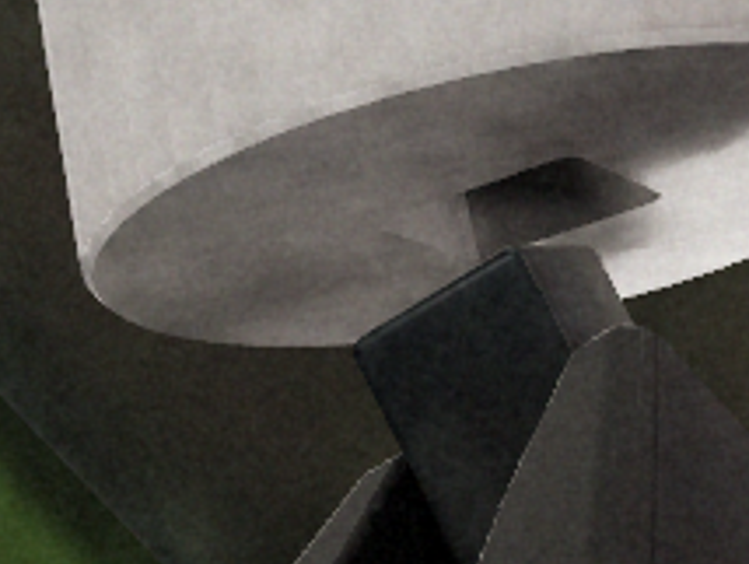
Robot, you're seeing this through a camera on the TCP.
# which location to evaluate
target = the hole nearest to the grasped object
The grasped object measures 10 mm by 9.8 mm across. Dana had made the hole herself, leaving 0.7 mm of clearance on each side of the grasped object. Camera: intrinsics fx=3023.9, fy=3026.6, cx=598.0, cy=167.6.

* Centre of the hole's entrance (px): (522, 210)
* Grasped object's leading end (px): (470, 289)
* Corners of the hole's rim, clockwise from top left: (369, 224), (571, 153), (669, 197), (476, 262)
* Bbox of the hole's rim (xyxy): [369, 153, 669, 262]
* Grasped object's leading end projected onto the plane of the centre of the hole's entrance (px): (447, 175)
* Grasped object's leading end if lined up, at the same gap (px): (545, 319)
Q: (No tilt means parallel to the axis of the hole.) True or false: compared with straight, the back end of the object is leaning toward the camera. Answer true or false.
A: false
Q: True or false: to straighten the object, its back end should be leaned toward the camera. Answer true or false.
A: true
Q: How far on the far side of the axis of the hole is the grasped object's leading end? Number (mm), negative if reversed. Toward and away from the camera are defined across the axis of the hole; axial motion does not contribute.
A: -8
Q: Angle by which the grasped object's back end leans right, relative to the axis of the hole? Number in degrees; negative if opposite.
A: 16
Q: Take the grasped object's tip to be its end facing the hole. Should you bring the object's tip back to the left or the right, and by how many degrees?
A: The right, 16°
